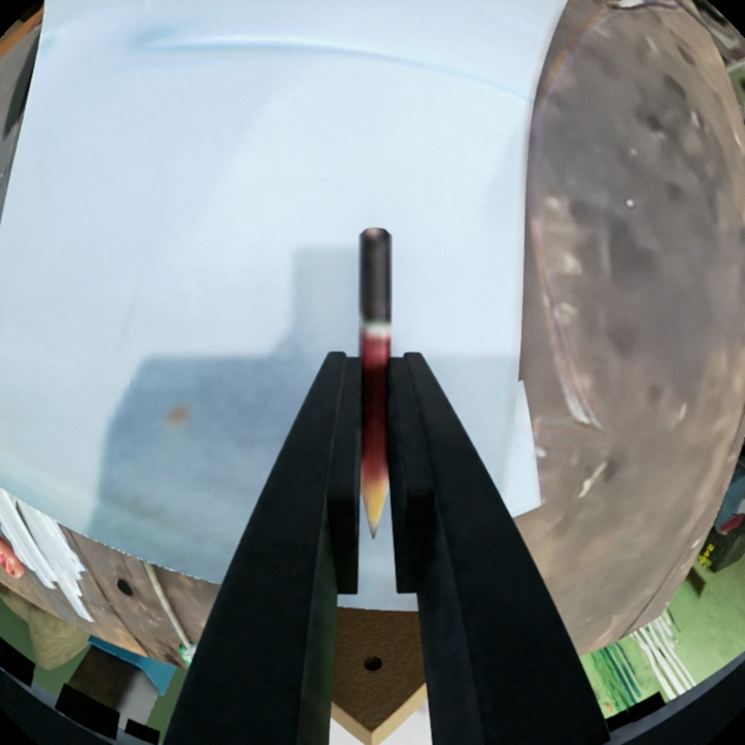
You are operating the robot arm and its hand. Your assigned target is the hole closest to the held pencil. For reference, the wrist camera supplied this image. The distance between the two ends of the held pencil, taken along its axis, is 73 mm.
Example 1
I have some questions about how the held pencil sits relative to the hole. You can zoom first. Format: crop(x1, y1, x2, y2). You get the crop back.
crop(250, 405, 590, 745)
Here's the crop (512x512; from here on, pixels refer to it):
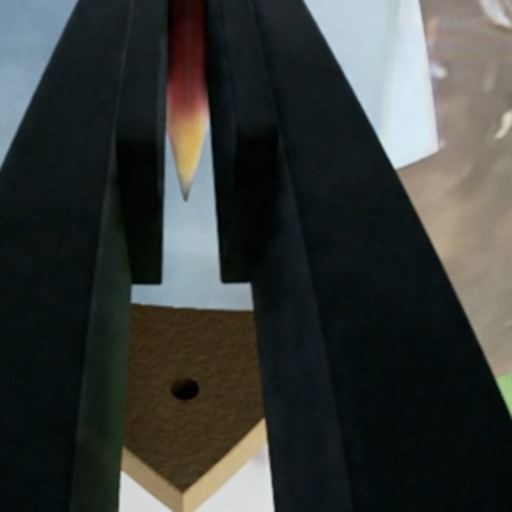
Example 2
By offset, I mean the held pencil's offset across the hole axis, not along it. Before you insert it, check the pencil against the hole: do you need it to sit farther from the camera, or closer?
Closer
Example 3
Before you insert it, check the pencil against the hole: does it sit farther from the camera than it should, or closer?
Farther
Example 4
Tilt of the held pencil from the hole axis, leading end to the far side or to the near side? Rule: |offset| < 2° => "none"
near side
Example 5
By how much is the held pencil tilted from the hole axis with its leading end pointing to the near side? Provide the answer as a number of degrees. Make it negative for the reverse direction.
+6
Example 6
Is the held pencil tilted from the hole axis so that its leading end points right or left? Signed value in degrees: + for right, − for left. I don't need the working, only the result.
-1
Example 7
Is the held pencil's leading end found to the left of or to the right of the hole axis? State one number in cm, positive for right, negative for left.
+0.03
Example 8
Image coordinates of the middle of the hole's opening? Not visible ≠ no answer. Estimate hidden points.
(184, 389)
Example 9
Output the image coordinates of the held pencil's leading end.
(185, 200)
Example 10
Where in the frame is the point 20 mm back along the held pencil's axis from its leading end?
(186, 93)
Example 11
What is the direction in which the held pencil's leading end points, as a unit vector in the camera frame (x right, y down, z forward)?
[-0.01, 0.99, 0.13]
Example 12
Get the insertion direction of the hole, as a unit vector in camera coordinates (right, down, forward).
[0.00, 0.97, 0.23]
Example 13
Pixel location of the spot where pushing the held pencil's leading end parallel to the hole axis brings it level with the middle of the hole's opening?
(186, 383)
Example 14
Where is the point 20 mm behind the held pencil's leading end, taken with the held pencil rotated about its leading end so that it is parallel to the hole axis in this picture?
(185, 99)
